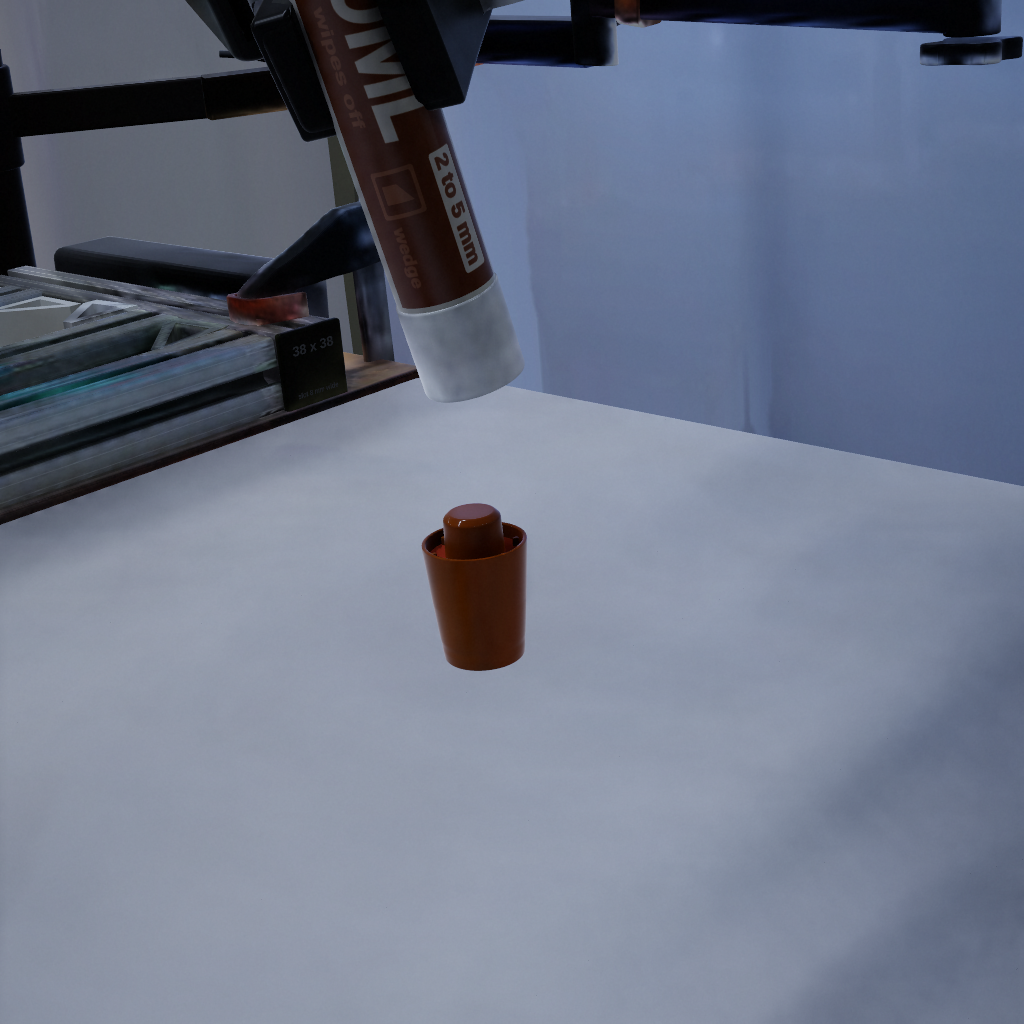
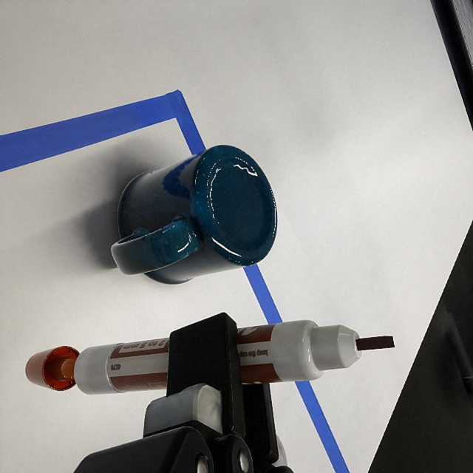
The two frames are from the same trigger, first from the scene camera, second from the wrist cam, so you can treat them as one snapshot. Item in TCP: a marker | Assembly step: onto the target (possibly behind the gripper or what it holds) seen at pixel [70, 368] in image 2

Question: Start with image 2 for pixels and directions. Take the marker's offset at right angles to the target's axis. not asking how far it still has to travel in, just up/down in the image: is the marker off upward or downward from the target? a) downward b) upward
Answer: a

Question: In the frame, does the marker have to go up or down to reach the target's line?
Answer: It has to go up in the frame.

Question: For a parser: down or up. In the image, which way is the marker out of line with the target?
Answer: down

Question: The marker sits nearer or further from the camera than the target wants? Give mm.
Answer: Nearer, 3 mm.

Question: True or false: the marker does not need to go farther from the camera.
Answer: False

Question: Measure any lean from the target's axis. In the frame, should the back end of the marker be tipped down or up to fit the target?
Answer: down

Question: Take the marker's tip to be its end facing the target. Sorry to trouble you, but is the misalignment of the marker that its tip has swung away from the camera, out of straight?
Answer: No

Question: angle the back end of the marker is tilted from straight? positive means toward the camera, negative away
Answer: -13°

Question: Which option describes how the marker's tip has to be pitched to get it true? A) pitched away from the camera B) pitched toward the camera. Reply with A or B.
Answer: A
